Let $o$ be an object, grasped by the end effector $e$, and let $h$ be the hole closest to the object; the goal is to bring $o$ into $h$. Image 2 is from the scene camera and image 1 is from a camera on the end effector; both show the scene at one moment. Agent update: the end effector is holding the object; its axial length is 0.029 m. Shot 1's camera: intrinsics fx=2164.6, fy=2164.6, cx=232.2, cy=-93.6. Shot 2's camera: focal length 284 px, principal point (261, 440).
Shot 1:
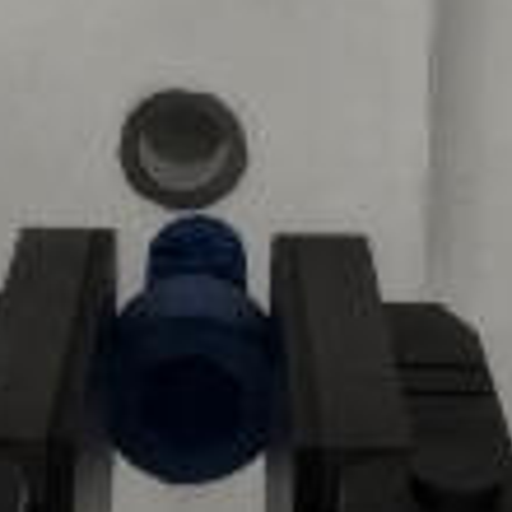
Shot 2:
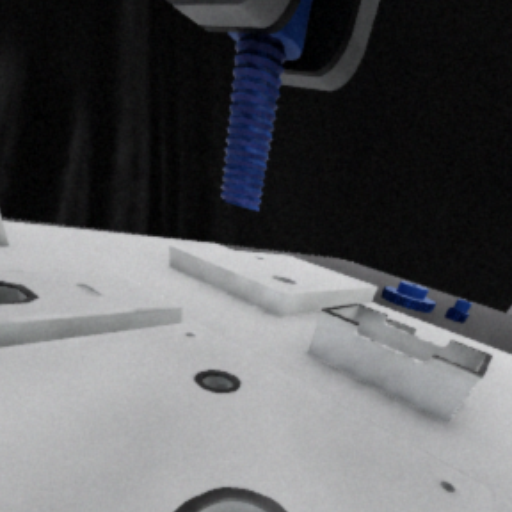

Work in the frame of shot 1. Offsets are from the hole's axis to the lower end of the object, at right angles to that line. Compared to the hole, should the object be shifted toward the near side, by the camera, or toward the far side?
Toward the far side, 2.0 mm.

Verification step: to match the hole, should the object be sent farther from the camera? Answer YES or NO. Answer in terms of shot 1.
YES

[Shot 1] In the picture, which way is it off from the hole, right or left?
right

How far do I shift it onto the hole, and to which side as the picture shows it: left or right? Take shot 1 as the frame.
1.9 mm to the left

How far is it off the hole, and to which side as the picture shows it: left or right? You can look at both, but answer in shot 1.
1.9 mm to the right
